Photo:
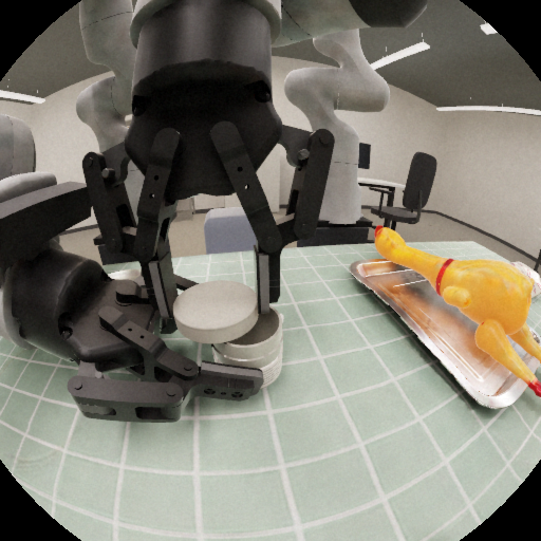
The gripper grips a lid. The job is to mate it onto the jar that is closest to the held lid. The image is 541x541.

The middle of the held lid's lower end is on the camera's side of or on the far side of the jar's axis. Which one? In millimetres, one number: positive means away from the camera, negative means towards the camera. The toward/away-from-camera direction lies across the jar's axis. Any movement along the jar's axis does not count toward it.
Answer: 6
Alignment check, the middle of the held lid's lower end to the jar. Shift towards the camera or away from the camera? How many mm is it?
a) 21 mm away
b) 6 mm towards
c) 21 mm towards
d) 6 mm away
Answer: b
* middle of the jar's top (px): (245, 320)
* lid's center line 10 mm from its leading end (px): (214, 302)
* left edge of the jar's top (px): (208, 324)
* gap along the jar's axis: 2 mm
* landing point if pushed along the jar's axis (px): (217, 317)
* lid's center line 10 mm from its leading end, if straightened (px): (214, 302)
